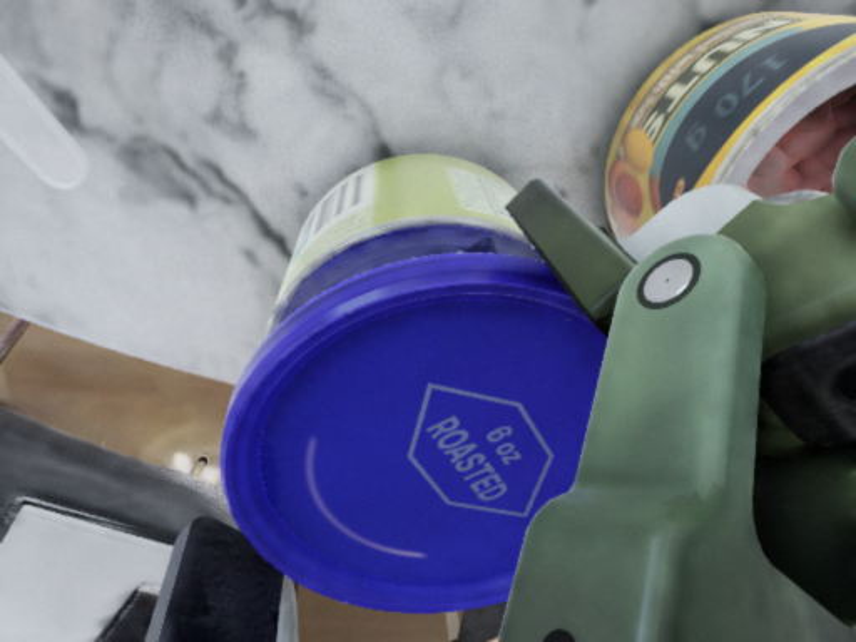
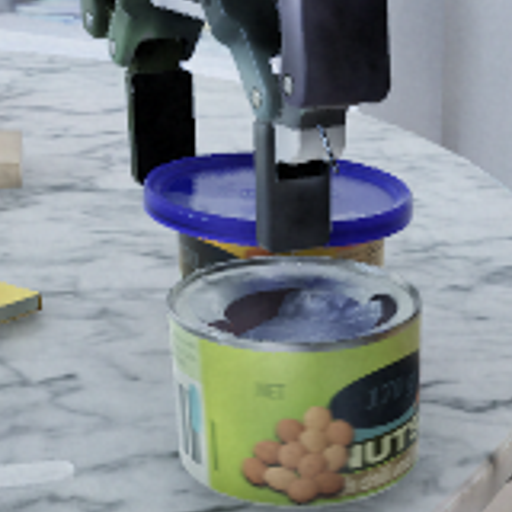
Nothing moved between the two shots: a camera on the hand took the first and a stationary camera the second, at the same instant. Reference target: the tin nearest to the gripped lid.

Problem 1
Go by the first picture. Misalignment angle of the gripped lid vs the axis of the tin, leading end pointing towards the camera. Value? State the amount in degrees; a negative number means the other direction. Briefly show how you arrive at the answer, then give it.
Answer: Leading end at (452, 450)
10 mm back along its center line: (460, 489)
If it were straight, that would be at (459, 488)
The difference has a component of 1.3 px away from the camera
At about 3.86 px/mm, that's 1.3 / 3.86 = 0.3 mm
Its rear end leans asin(0.3 / 10) = 2° that way, so its leading end points towards the camera
Answer: 2

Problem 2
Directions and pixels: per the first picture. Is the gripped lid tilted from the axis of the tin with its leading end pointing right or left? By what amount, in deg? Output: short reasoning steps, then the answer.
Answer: Leading end at (452, 450)
10 mm back along its center line: (460, 489)
If it were straight, that would be at (459, 488)
The difference has a component of 0.6 px right
At about 5.42 px/mm, that's 0.6 / 5.42 = 0.1 mm
Its rear end leans asin(0.1 / 10) = 1° that way, so its leading end points left
Answer: 1° left

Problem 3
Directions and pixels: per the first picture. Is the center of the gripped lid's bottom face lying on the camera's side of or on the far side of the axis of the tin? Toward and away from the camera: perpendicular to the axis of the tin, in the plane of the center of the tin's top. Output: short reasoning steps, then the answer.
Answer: The first picture: leading end at (452, 450), tin at (435, 383)
The second picture: leading end at (279, 207), tin at (295, 295)
Let g be the gap along the axis, d the offset away from the first picture's camera, and s the offset to the right in the first picture
s ≈ 1.1 mm
In the first picture it looks 13.8 mm out along the axis: 0.6 g + 0.8 d = 13.8
In the second picture it looks 28.4 mm out along the axis: 0.94 g - 0.05 d + 0.34 s = 28.4
Solving: g = 29.6 mm, d = -4.9 mm
Answer: Camera's side

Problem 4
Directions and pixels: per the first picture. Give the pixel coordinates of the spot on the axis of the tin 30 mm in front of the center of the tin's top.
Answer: (450, 470)

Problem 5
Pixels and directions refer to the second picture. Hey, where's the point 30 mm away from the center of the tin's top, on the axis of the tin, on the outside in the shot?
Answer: (294, 208)

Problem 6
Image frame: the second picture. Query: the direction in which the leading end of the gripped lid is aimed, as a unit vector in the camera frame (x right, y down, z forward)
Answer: [-0.08, 0.88, 0.47]

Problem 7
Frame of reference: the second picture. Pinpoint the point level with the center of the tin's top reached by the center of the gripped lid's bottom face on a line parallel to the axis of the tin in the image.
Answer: (281, 293)

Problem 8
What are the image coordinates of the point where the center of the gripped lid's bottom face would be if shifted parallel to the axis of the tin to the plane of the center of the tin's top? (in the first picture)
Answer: (436, 366)
